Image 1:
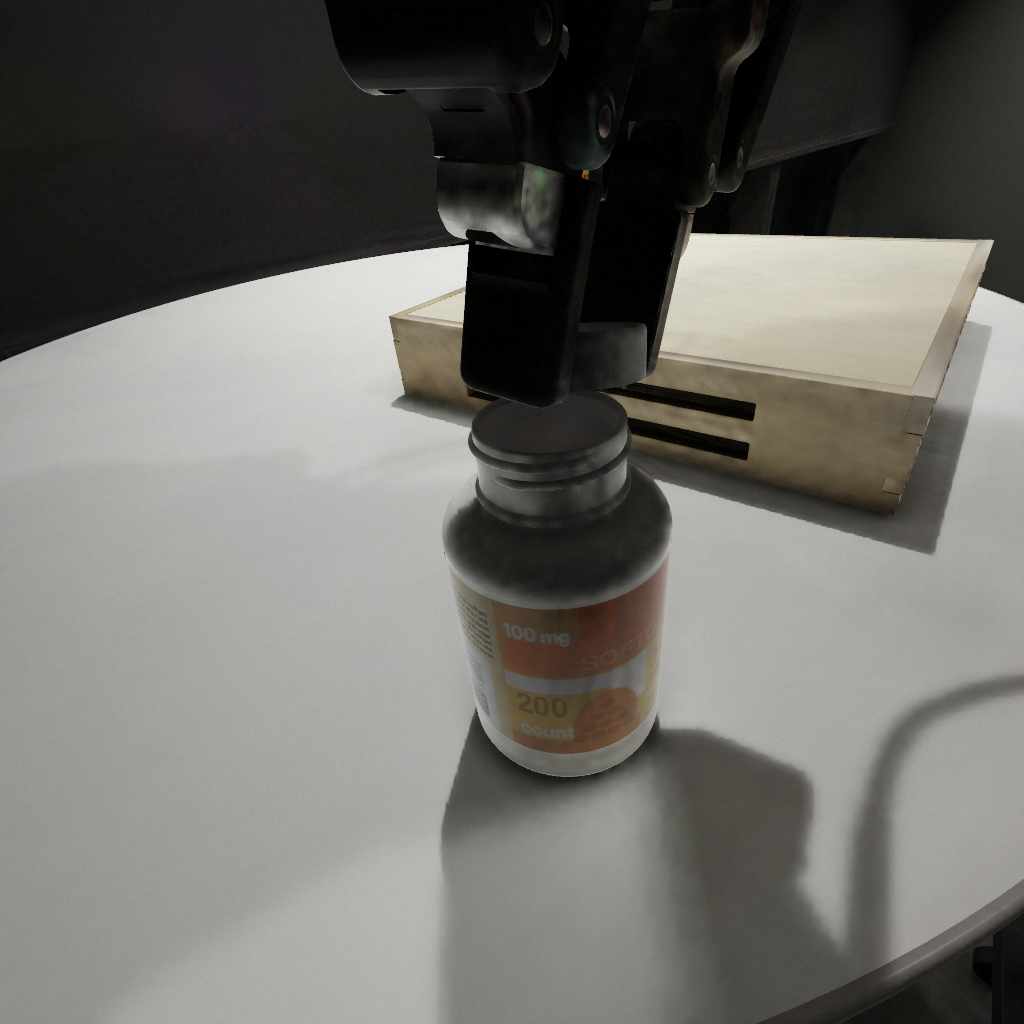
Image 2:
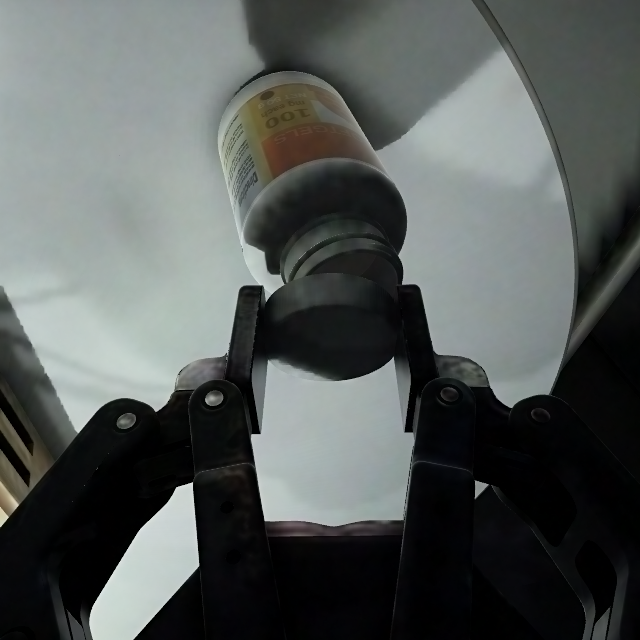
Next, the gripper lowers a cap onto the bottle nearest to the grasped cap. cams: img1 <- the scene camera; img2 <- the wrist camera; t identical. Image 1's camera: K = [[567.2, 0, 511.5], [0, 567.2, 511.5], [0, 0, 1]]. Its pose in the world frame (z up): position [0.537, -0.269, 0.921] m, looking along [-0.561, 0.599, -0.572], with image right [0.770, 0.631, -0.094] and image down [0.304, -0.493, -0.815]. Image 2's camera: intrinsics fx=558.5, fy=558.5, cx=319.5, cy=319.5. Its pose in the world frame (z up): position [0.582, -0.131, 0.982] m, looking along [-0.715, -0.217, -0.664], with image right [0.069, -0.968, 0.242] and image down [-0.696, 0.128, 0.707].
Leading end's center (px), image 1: [555, 379]
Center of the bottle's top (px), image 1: [548, 417]
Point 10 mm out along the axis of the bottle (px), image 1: [545, 374]
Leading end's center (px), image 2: [329, 316]
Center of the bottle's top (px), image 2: [349, 293]
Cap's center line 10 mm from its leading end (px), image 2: [330, 344]
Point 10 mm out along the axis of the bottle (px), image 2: [358, 316]
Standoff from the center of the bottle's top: 5.6 mm
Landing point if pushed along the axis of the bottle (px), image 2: [325, 304]
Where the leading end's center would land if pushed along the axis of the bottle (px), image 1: [556, 402]
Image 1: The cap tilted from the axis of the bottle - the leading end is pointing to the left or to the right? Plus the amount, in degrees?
Left, 1.4°
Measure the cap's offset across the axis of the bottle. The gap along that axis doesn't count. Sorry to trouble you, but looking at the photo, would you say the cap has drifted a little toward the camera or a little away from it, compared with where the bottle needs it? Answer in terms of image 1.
away
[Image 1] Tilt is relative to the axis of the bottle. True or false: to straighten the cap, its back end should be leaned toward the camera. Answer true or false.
true
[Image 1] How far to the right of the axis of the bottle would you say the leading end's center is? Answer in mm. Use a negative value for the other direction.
2.1
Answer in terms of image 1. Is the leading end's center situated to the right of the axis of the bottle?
Yes
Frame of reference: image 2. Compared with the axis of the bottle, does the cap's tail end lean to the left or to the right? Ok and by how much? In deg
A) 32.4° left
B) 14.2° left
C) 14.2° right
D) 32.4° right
B
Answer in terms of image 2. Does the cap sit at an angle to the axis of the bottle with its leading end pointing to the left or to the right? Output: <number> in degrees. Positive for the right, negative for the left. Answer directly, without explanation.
14.2
